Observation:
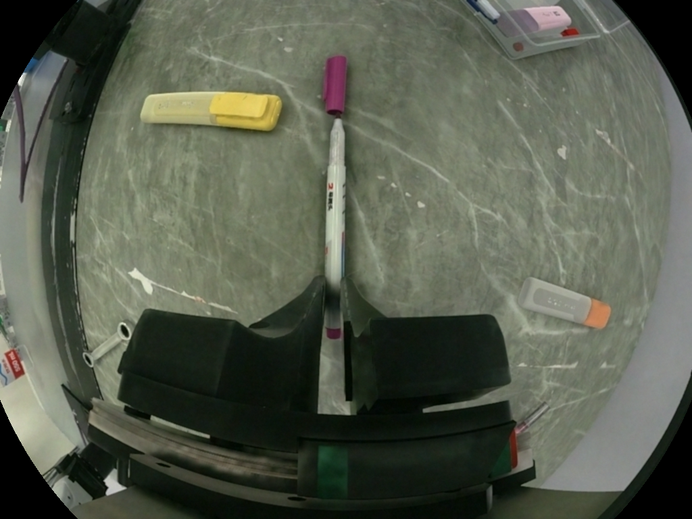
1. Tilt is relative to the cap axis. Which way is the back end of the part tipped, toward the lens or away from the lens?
Toward the lens
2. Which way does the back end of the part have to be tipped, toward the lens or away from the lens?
Away from the lens
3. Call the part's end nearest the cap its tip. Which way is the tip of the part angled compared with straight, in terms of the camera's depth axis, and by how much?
Away from the camera, 4°
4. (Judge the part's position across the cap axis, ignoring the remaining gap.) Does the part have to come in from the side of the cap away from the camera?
No
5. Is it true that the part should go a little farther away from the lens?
Yes
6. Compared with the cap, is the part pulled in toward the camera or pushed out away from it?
Pulled in
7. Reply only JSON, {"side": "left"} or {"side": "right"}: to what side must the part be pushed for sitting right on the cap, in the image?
{"side": "left"}
